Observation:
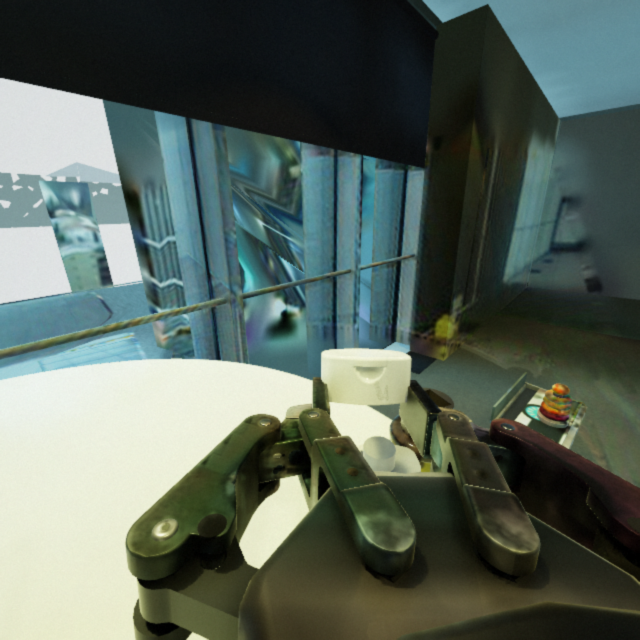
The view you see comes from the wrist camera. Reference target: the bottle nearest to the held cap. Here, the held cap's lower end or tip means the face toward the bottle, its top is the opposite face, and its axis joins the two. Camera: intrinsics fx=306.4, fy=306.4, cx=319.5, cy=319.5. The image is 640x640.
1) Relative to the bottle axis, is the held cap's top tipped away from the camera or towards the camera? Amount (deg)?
Away, 16°
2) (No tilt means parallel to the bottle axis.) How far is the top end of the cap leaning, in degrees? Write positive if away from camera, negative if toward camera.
+16°
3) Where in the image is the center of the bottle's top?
(379, 447)
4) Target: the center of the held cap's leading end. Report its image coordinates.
(364, 396)
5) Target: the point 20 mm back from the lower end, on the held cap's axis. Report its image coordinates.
(365, 359)
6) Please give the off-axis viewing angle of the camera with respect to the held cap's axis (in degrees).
73°
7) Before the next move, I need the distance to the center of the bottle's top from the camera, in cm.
19.0 cm
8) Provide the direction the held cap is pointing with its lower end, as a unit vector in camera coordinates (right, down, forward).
[-0.02, 1.00, 0.06]
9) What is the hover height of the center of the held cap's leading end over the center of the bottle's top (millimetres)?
32 mm
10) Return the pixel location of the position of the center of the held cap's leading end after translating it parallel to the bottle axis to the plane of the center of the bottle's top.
(363, 445)
